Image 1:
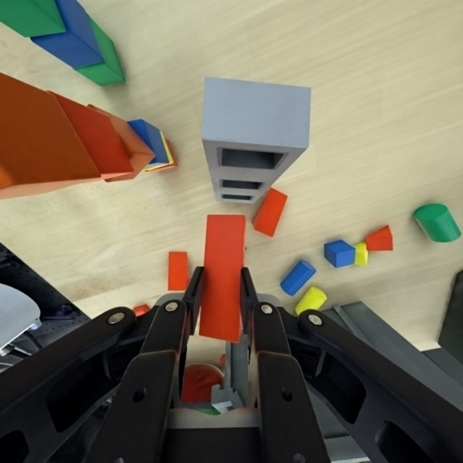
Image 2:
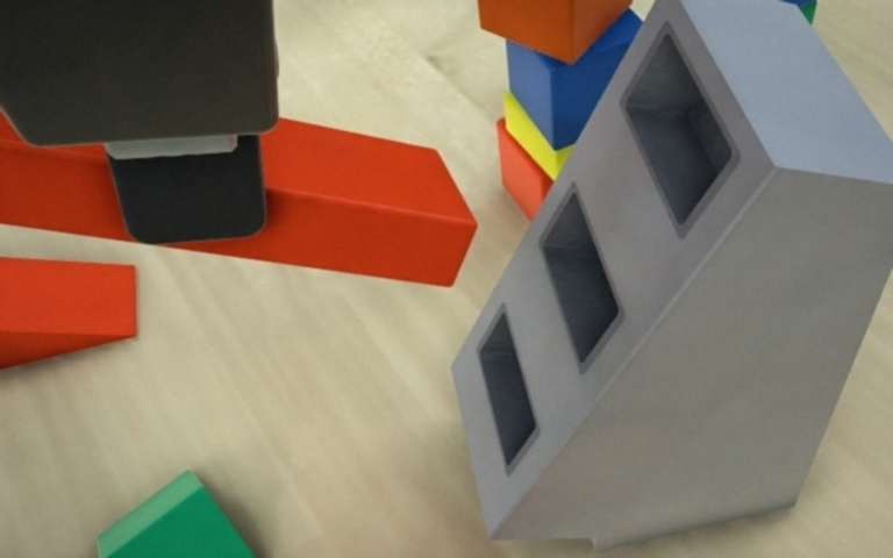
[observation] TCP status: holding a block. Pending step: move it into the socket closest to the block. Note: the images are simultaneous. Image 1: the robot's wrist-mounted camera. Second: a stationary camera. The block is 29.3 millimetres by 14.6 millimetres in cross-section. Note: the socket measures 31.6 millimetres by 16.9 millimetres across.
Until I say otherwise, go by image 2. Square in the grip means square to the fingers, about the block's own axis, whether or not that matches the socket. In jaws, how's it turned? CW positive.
-15°
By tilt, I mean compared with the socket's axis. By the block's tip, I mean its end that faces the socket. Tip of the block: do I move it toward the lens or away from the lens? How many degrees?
Toward the lens, 3°
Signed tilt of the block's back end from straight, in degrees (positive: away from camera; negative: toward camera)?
-3°
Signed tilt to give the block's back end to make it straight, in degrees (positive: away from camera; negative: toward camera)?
+3°
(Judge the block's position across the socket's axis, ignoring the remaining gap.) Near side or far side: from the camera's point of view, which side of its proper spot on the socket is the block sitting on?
Far side
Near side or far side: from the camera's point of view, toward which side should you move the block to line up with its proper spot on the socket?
Near side
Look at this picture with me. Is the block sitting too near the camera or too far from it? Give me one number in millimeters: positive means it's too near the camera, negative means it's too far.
-5.4 mm
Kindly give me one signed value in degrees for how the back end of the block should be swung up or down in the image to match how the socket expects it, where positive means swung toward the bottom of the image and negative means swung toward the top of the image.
+3°
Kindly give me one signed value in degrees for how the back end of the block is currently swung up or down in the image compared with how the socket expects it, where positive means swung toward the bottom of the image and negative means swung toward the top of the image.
-3°
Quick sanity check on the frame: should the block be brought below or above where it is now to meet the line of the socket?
Below
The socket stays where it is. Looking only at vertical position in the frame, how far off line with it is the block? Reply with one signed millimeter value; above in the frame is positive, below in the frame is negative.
+9.1 mm
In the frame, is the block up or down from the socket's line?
It's up from the line in the frame.
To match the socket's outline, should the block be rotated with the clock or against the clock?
with
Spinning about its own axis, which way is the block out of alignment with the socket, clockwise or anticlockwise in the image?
It's out anticlockwise.
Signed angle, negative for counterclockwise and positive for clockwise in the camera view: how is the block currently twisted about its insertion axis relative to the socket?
-15°
